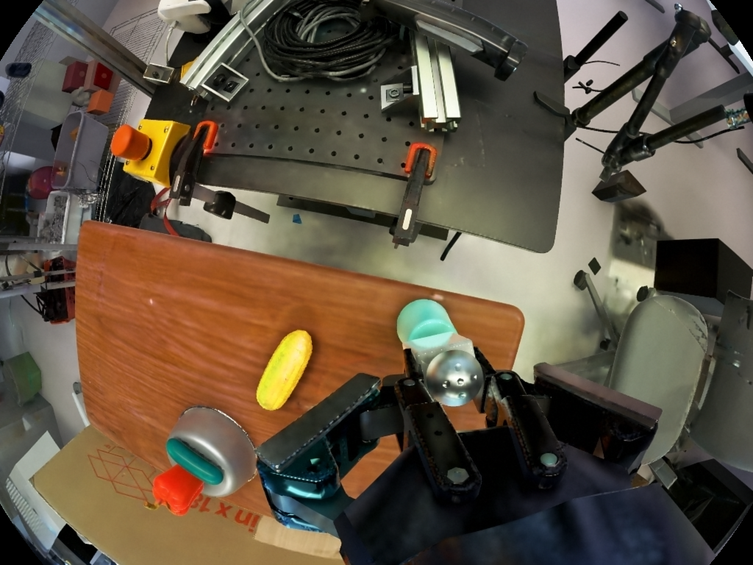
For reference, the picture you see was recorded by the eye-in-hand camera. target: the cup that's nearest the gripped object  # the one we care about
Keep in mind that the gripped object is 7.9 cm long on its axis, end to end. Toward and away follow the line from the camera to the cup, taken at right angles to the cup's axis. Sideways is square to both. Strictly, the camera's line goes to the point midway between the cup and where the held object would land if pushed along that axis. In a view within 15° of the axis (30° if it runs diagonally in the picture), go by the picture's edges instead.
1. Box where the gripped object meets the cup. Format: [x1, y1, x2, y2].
[340, 270, 560, 490]
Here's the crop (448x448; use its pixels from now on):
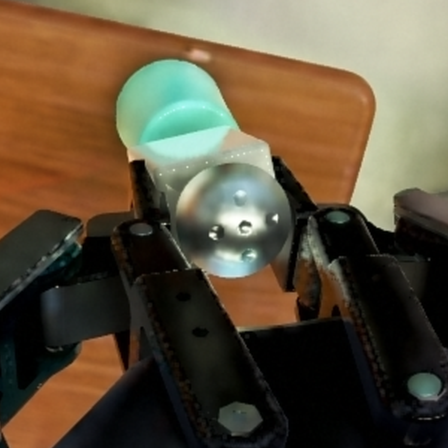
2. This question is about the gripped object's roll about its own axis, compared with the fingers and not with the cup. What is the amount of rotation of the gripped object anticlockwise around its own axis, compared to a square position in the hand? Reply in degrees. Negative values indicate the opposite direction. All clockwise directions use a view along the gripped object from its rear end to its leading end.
+11
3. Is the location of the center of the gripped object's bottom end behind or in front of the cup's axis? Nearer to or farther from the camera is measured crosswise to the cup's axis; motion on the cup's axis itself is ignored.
Behind
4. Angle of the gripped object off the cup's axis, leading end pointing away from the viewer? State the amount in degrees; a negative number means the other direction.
+12
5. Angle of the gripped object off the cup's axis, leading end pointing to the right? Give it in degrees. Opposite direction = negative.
-6
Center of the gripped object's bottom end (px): (188, 186)
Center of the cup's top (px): (192, 154)
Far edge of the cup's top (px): (213, 198)
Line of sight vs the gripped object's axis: 11°
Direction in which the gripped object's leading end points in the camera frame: [0.03, 0.15, 0.99]
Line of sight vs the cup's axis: 19°
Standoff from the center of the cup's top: 15.6 mm
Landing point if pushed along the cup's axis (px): (181, 172)
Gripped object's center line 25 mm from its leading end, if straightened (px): (200, 214)
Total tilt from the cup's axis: 13°
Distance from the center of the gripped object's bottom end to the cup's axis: 7.5 mm
